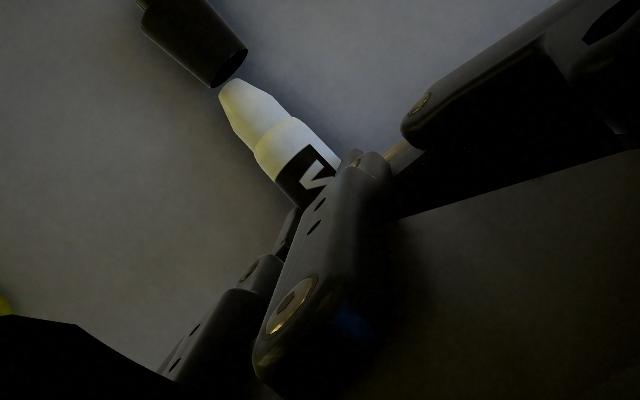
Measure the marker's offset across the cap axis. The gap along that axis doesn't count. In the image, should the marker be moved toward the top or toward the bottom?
Top
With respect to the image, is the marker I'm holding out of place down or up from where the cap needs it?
down
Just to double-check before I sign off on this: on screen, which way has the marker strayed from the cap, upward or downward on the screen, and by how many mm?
Downward, 4 mm
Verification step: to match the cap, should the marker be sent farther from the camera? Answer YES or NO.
NO
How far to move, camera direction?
2 mm toward the camera.
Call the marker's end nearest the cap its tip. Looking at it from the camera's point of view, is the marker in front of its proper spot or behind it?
behind
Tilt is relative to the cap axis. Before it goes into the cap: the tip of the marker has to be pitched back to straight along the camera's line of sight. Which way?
Toward the lens
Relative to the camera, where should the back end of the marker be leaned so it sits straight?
Away from the camera
